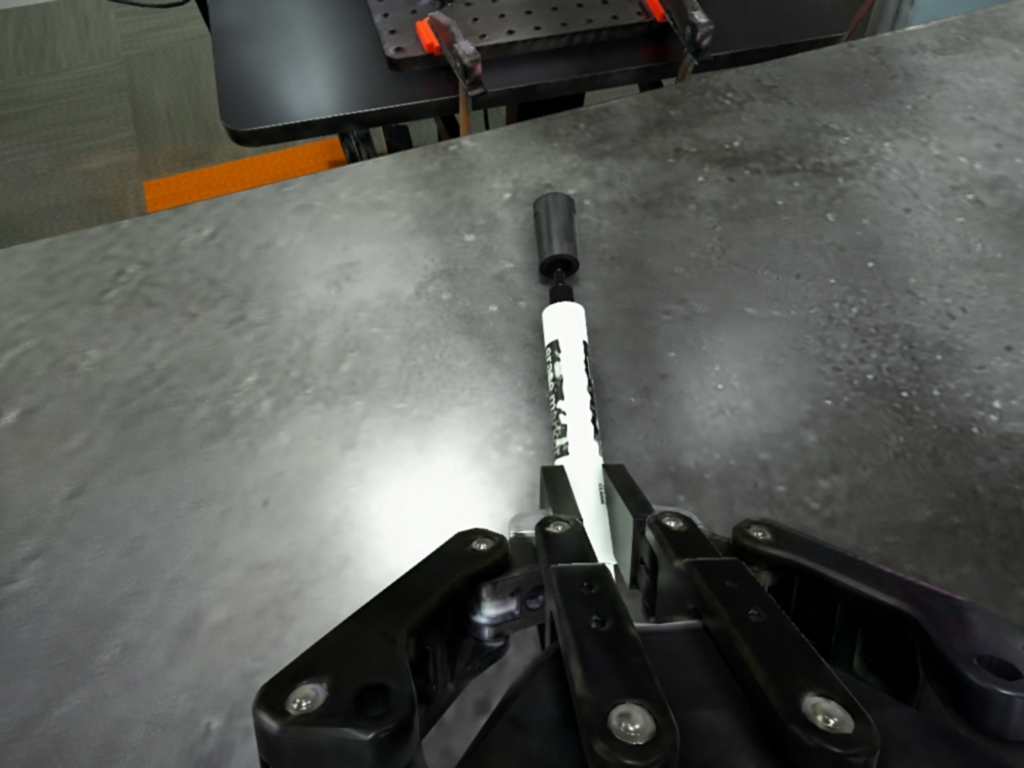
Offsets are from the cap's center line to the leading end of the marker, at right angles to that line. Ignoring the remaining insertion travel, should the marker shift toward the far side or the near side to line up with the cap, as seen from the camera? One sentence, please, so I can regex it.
It should shift toward the far side.
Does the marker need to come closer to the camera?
No.
